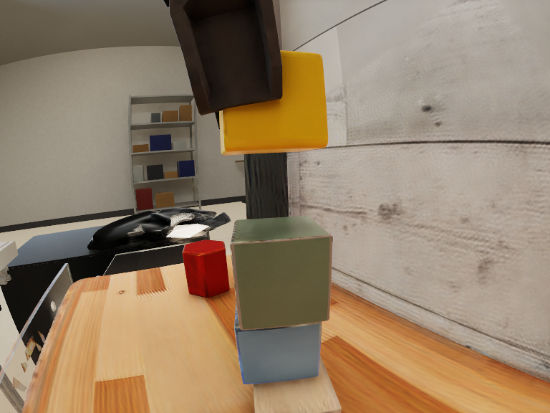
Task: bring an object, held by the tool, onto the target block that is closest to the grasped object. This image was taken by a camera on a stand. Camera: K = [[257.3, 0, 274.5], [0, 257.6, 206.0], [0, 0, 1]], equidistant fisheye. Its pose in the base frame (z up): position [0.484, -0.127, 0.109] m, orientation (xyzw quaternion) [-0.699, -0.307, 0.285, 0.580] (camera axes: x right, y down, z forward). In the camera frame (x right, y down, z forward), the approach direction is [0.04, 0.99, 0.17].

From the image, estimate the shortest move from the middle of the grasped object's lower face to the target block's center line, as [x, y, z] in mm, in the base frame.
[0.8, 1.5, 0.0]
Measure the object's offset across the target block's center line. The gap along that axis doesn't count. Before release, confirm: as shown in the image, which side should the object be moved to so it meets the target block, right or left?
Right
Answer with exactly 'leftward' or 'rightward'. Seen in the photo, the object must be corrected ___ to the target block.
rightward
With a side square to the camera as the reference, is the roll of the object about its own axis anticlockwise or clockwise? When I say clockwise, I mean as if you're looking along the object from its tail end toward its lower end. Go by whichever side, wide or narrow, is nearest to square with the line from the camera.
Anticlockwise
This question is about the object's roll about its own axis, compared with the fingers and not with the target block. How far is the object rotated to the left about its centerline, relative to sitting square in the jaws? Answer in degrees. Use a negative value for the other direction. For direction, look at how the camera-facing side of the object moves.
-9
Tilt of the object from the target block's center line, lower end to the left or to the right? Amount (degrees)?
Right, 1 degree
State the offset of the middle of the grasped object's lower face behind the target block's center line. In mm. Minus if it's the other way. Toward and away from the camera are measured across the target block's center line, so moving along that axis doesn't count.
0
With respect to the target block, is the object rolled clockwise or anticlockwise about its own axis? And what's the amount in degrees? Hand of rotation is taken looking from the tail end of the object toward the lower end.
Anticlockwise, 7 degrees
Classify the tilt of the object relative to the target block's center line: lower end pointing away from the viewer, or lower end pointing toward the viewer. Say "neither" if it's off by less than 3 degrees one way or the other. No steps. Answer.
neither
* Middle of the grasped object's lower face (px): [268, 151]
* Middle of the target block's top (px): [276, 226]
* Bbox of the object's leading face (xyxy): [221, 147, 329, 155]
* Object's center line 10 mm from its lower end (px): [266, 120]
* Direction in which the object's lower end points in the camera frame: [0.05, 0.98, 0.17]
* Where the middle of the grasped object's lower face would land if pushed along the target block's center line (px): [271, 226]
